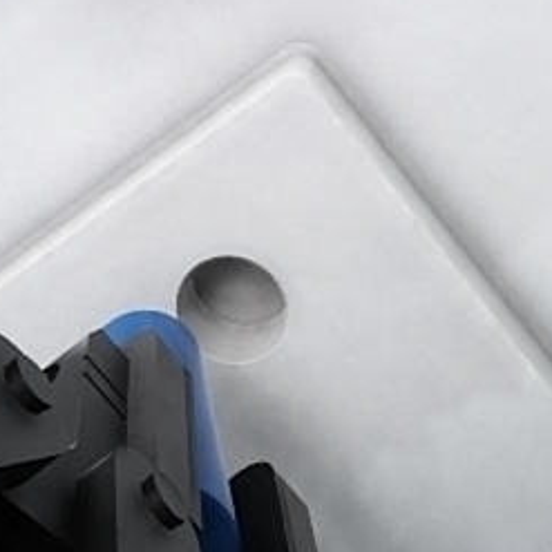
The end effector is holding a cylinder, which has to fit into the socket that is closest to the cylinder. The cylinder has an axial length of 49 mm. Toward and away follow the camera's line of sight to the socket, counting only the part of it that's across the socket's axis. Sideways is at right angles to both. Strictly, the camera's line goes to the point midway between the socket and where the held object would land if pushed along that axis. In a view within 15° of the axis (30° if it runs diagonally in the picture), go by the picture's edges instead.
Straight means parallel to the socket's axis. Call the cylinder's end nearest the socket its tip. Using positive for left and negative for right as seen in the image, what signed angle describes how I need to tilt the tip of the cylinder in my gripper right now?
-13°

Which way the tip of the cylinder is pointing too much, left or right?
It points too much to the left.

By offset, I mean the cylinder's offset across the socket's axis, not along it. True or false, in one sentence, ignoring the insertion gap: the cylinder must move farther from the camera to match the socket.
False, it must not move farther from the camera.

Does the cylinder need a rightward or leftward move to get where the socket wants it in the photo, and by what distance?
Rightward, 8.7 mm

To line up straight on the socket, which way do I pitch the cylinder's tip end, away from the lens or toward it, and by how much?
Toward the lens, 8°

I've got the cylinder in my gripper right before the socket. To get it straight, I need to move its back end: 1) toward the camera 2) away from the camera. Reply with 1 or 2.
2

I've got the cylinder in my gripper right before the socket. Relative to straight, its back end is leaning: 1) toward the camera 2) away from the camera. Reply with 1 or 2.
1
